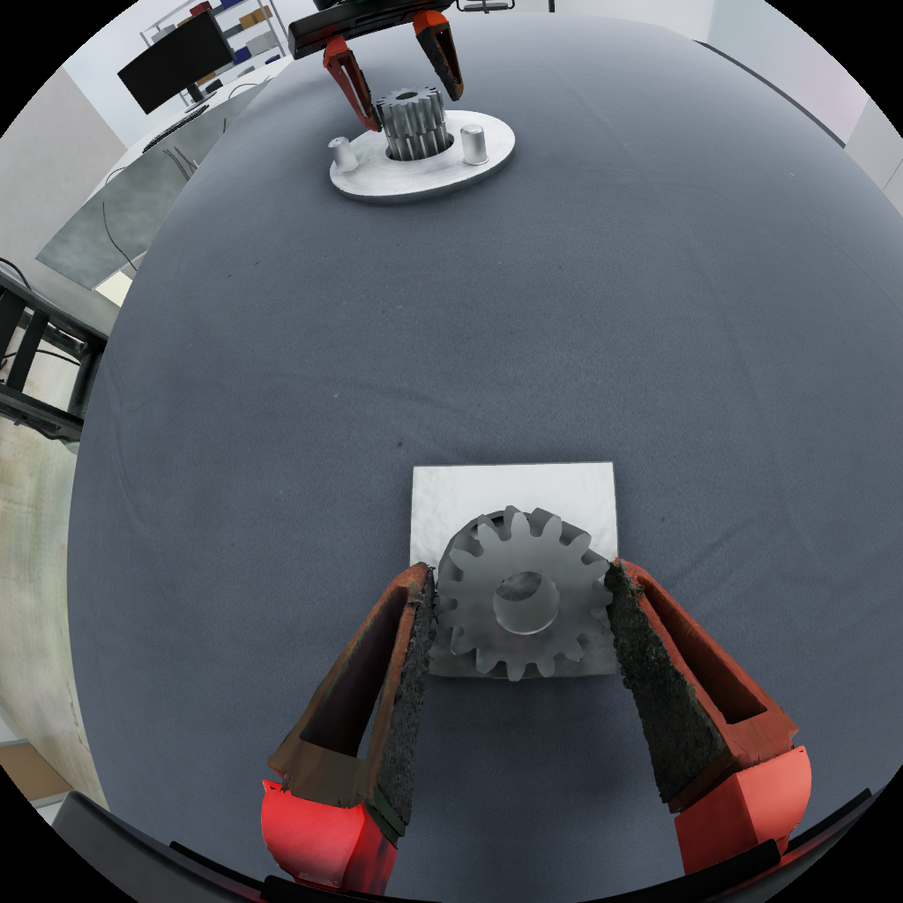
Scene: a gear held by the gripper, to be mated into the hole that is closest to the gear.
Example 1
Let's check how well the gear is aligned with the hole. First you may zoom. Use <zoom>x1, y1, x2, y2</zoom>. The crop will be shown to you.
<zoom>330, 430, 630, 730</zoom>
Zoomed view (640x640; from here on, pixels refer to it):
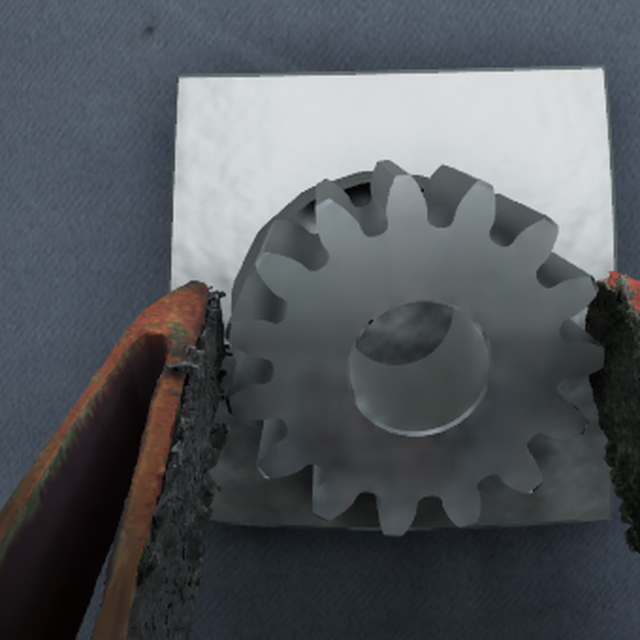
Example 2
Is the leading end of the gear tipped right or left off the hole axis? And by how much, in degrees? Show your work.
Leading end at [398, 312]
20 mm back along its center line: [415, 355]
If it were straight, that would be at [401, 319]
The difference has a component of 13.4 px right
At about 8.87 px/mm, that's 13.4 / 8.87 = 1.5 mm
Its tail end leans asin(1.5 / 20) = 4° that way, so its leading end points left
Final answer: left, 4 degrees
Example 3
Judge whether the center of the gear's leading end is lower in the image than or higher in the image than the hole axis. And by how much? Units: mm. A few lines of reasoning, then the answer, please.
Leading end at [398, 312], hole at [378, 318]
Gap along the axis ≈ 5.8 mm
Pushed straight in, it lands at [397, 310]
Its miss has a component of 7.7 px up in the image
Scale that way ≈ 6.84 px/mm
Offset = 7.7 / 6.84 = 1.1 mm
Final answer: higher, 1.1 mm
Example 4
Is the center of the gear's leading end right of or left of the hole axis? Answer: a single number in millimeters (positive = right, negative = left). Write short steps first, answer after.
Leading end at [398, 312], hole at [378, 318]
Gap along the axis ≈ 5.8 mm
Pushed straight in, it lands at [397, 310]
Its miss has a component of 18.7 px right
Scale that way ≈ 6.95 px/mm
Offset = 18.7 / 6.95 = 2.7 mm
Final answer: 2.7
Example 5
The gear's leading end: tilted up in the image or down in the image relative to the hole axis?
up
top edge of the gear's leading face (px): [397, 158]
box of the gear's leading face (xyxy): [245, 160, 547, 451]
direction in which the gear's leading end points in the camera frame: [0.07, 0.08, 0.99]
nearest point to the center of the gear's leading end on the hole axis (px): [378, 321]
